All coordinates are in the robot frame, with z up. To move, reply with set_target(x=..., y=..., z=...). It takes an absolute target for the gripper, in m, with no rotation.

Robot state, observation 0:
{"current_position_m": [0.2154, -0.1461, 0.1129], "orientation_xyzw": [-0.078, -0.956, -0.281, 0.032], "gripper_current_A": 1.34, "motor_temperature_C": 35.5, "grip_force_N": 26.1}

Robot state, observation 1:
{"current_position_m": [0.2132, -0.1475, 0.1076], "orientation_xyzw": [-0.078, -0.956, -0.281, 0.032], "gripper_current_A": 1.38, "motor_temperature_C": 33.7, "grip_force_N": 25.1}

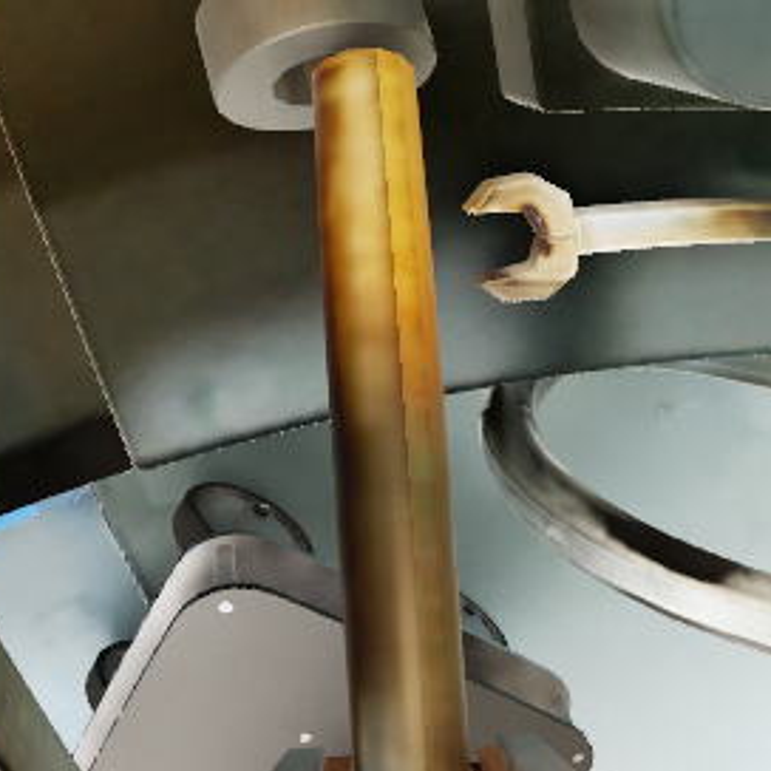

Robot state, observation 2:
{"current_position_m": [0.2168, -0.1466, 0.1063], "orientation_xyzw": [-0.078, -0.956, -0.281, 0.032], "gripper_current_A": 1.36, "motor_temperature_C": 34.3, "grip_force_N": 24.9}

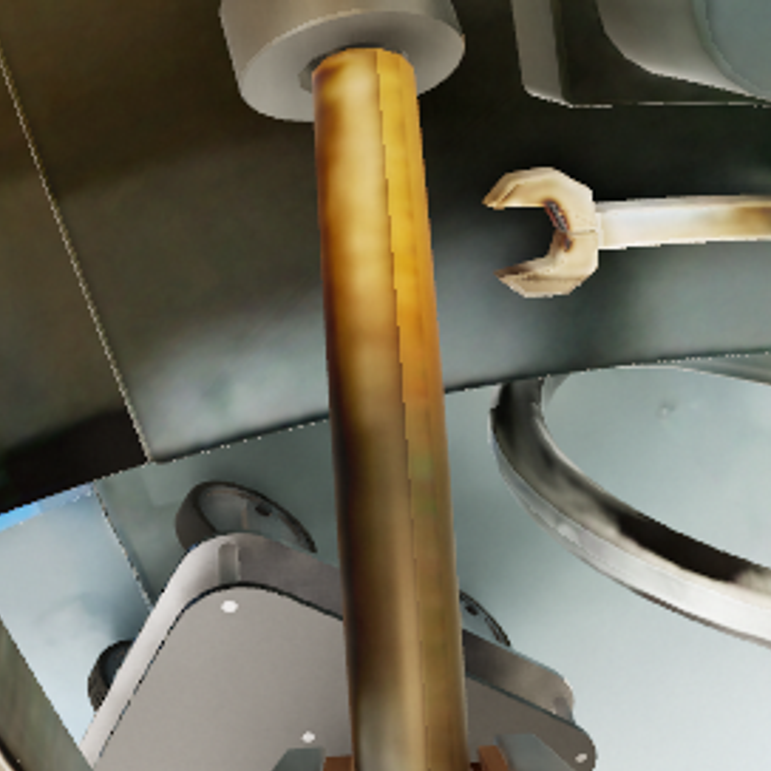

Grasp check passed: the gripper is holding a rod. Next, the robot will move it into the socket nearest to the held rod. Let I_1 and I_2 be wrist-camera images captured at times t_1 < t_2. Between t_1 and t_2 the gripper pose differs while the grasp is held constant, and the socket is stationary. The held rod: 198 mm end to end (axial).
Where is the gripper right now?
[0.2168, -0.1466, 0.1063]
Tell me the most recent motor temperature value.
34.3 C
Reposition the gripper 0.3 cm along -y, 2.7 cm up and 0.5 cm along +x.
set_target(x=0.2218, y=-0.1496, z=0.1333)
